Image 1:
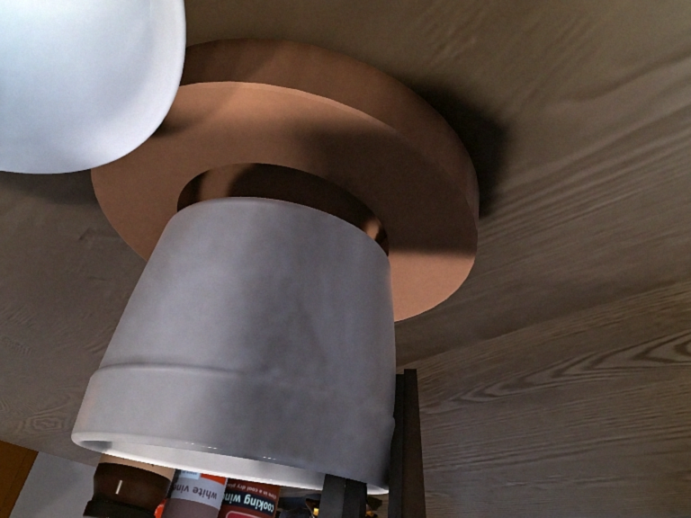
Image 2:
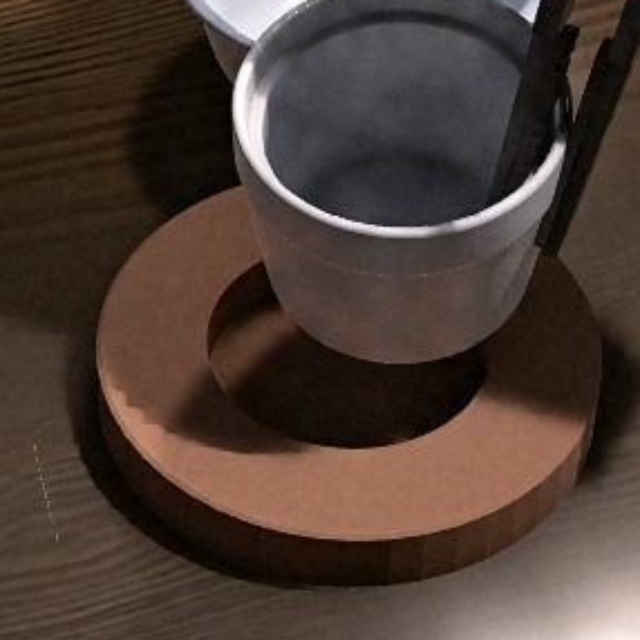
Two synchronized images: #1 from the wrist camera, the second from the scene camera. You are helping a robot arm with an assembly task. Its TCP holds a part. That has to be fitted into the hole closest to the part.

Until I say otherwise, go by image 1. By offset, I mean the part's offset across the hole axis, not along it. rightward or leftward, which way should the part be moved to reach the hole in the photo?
leftward
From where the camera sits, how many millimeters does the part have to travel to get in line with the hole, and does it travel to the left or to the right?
0.6 mm, to the left
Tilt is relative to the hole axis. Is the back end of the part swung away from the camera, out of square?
Yes
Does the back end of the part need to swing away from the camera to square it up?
No
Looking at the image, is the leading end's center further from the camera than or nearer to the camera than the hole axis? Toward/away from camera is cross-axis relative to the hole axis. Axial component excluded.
nearer
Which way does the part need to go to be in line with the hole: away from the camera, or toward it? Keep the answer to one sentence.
It needs to go away from the camera.
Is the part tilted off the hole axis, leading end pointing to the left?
yes
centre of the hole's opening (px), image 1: (282, 238)
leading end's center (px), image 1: (280, 252)
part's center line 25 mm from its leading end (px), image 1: (265, 326)
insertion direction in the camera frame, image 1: [0.16, -0.82, 0.55]
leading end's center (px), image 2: (398, 260)
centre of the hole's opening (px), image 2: (348, 340)
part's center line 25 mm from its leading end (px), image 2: (399, 202)
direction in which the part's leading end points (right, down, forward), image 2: [0.06, 0.59, 0.80]
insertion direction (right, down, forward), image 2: [0.01, 0.70, 0.71]
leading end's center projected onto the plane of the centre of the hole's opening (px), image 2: (394, 306)
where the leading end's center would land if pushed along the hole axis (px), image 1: (292, 209)
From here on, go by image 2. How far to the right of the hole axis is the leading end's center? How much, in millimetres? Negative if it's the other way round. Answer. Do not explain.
12.0
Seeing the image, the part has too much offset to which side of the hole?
The right
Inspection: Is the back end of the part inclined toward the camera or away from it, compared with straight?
The back end is inclined 8° toward the camera.
